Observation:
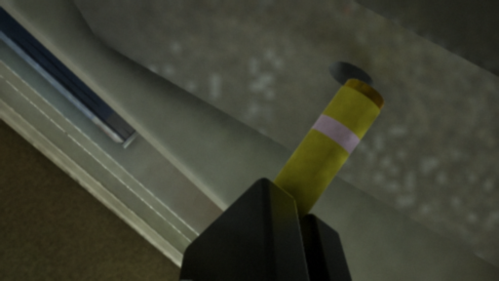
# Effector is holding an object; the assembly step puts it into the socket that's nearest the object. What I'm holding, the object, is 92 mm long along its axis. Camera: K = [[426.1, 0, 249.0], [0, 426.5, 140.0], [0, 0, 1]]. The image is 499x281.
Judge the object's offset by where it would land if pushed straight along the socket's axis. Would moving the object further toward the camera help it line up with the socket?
No
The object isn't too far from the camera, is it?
No, it isn't.
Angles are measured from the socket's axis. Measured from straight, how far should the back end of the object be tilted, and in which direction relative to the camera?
11°, toward the camera
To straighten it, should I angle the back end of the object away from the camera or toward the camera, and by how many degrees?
Toward the camera, 11 degrees
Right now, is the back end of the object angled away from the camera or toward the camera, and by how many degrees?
Away from the camera, 11 degrees
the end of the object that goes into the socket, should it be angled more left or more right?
left
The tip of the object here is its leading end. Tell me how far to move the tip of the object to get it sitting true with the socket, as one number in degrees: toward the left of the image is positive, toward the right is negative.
7°
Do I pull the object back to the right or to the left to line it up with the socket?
left
